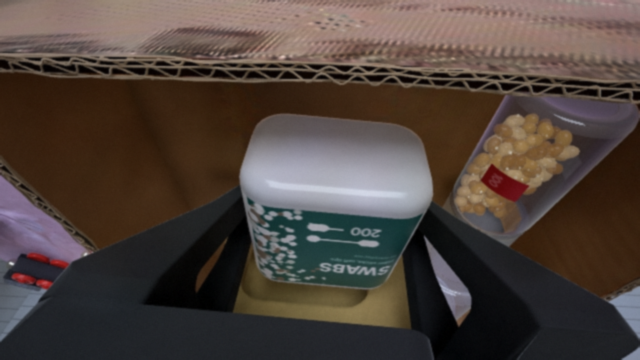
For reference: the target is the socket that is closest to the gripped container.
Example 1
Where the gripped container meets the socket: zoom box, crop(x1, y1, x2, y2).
crop(160, 60, 460, 360)
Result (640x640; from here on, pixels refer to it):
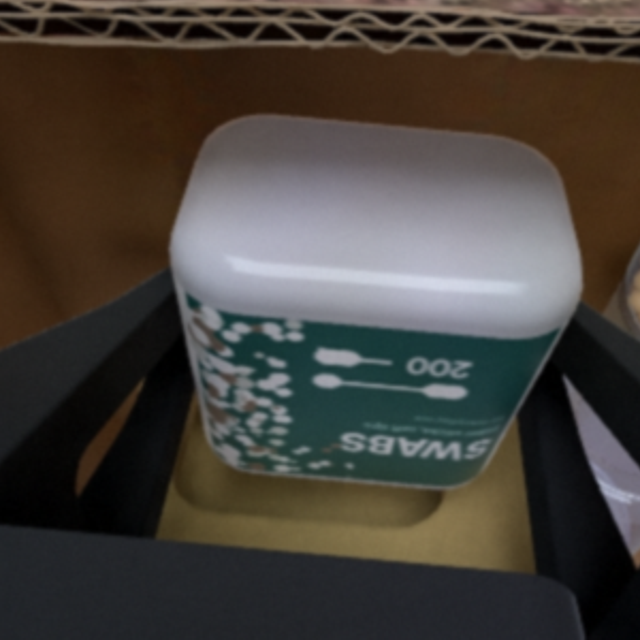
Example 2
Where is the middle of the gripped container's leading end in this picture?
(350, 393)
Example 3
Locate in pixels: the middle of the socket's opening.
(312, 430)
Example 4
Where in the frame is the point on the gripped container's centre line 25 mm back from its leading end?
(360, 330)
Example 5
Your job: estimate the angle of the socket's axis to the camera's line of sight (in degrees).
25
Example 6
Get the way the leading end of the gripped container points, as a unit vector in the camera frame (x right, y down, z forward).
[-0.07, 0.66, 0.75]
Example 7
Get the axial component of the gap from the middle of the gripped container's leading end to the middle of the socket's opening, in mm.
11
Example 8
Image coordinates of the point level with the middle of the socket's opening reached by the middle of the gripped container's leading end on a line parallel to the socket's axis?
(349, 416)
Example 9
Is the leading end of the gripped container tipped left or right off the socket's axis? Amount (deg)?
3° left
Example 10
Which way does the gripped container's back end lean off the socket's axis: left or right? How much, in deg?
3° right
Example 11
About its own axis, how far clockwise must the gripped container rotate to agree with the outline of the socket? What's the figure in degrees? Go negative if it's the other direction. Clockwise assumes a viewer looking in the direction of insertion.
+1
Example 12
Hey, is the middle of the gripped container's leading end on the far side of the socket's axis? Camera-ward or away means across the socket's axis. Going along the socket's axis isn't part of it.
yes
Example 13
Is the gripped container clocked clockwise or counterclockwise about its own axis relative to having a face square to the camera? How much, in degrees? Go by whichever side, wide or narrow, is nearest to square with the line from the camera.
5° counterclockwise
